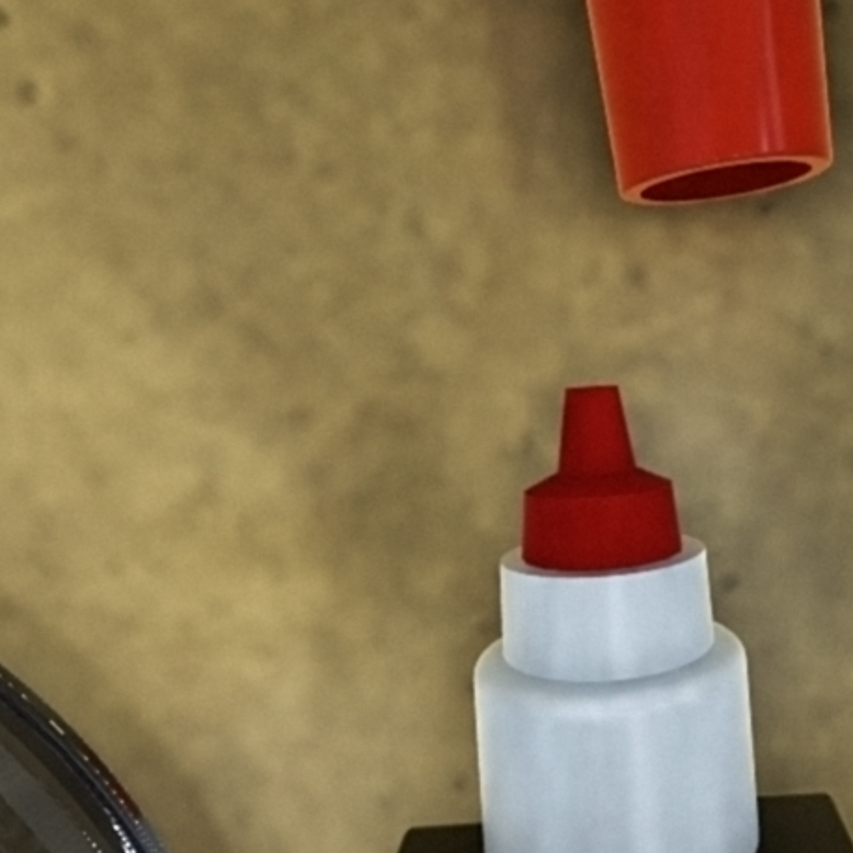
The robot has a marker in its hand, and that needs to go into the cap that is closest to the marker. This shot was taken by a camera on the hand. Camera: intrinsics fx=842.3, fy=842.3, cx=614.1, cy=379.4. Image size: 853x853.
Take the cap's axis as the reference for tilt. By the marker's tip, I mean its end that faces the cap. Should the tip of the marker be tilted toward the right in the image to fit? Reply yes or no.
no

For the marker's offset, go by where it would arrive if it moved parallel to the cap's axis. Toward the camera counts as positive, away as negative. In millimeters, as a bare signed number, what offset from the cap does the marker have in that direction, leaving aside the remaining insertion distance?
16.1

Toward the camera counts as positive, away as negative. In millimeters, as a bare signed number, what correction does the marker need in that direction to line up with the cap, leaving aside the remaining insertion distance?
-16.1

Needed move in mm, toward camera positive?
-16.1 mm

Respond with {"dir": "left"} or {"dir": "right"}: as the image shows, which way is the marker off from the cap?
{"dir": "left"}

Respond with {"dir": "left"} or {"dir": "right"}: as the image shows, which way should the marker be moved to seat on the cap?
{"dir": "right"}
